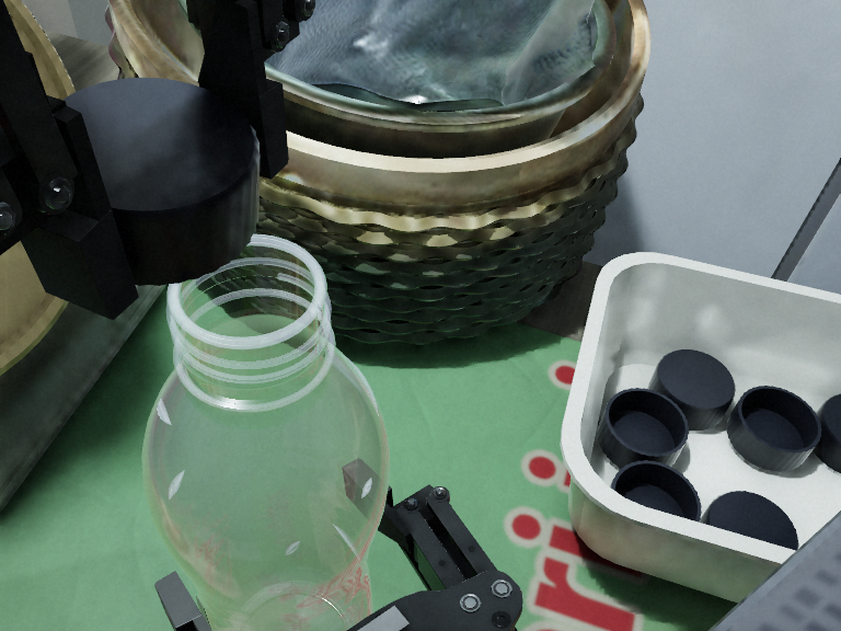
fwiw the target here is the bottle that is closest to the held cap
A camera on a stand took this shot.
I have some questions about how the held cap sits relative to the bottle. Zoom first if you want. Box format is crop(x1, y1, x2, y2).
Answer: crop(0, 0, 500, 500)
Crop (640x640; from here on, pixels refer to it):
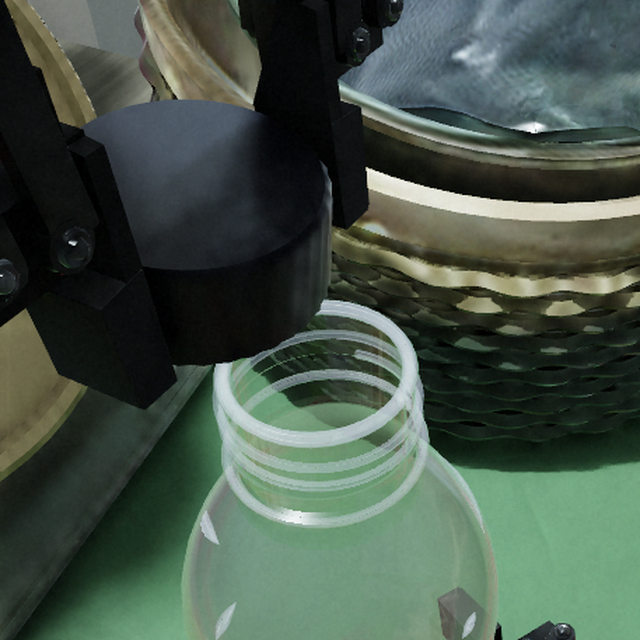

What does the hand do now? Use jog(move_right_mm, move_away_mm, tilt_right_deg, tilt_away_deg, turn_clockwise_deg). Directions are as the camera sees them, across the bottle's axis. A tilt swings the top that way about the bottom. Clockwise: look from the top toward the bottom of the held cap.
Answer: jog(15.6, -8.0, -5, 4, 0)

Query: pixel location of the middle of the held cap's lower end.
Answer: (199, 269)

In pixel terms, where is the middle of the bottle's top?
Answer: (316, 364)

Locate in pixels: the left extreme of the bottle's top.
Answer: (212, 380)

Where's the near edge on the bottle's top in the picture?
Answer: (332, 439)

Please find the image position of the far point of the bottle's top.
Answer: (302, 298)

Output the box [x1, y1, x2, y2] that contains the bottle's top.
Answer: [213, 297, 418, 440]

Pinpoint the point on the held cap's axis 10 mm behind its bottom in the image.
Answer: (193, 220)

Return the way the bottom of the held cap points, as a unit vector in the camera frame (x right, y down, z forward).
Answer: [-0.17, 0.64, 0.75]

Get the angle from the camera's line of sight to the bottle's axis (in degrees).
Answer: 45.1

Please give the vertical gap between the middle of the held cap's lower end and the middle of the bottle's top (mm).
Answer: 16.6

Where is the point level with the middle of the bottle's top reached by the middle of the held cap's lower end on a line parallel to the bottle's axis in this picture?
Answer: (216, 346)

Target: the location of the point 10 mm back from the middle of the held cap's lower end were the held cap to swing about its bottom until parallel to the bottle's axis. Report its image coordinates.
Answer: (187, 217)

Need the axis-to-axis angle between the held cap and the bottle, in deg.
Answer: 6.1
